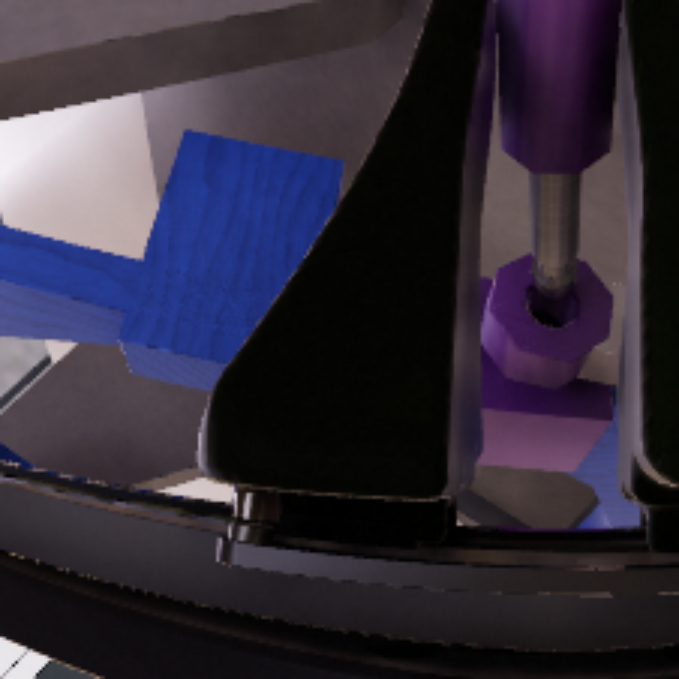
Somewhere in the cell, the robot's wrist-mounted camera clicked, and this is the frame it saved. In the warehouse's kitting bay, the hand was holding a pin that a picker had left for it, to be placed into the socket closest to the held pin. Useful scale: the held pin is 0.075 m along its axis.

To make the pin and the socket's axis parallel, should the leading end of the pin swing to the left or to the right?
Left
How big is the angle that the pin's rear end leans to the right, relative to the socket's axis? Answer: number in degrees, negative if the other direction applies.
-13
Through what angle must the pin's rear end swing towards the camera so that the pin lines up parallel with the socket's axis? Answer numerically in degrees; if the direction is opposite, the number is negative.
1
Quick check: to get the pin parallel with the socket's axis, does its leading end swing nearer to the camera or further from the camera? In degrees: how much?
Further, 1°
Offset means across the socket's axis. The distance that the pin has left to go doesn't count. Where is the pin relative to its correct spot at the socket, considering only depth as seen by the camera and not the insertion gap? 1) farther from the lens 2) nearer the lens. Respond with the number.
1
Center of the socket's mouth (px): [553, 304]
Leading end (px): [554, 290]
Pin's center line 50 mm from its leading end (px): [557, 75]
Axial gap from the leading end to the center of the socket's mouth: 2.0 mm
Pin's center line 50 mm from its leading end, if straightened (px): [632, 102]
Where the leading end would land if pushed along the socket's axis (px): [551, 296]
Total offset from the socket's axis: 1.8 mm
